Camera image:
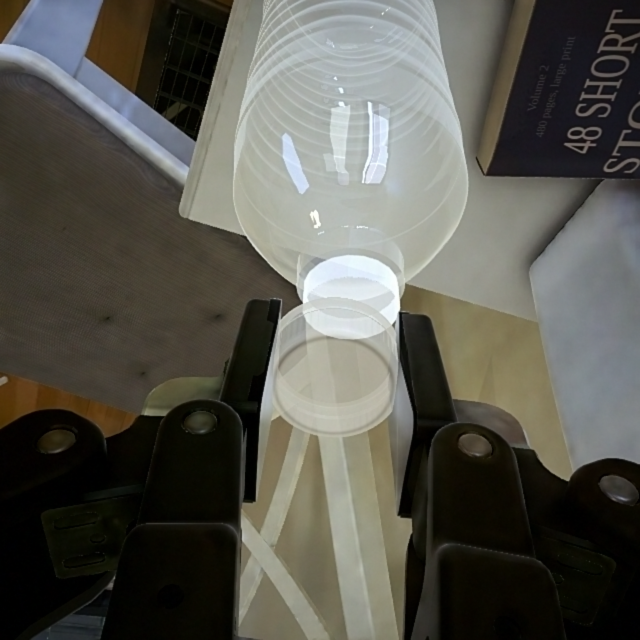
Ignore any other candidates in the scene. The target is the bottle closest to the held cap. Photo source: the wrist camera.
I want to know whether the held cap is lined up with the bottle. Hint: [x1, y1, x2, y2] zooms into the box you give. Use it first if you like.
[200, 210, 450, 460]
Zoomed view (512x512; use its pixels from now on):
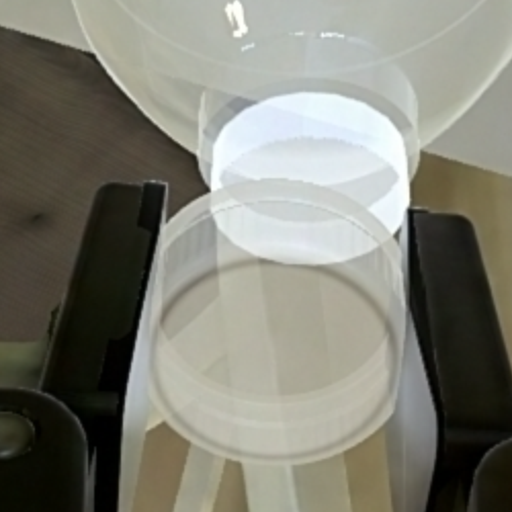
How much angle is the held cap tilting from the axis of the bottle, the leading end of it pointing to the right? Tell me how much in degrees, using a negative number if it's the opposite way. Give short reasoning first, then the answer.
Leading end at [275, 297]
10 mm back along its center line: [273, 355]
If it were straight, that would be at [274, 380]
The difference has a component of 0.0 px to the left
At about 10.36 px/mm, that's 0.0 / 10.36 = 0.0 mm
Its back end leans asin(0.0 / 10) = 0° that way
=> 0
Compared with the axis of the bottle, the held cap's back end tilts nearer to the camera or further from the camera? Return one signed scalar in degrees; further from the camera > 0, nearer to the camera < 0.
-21
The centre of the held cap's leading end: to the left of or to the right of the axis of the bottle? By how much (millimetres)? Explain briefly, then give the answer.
Leading end at [275, 297], bottle at [309, 205]
Gap along the axis ≈ 12.8 mm
Pushed straight on, it lands at [276, 202]
Its miss has a component of 32.8 px to the left
Scale that way ≈ 9.15 px/mm
Offset = 32.8 / 9.15 = 3.6 mm
=> Left, 3.6 mm
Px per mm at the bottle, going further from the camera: 5.9
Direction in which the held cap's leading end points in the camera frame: [0.03, -0.50, 0.87]
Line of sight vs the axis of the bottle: 50 deg
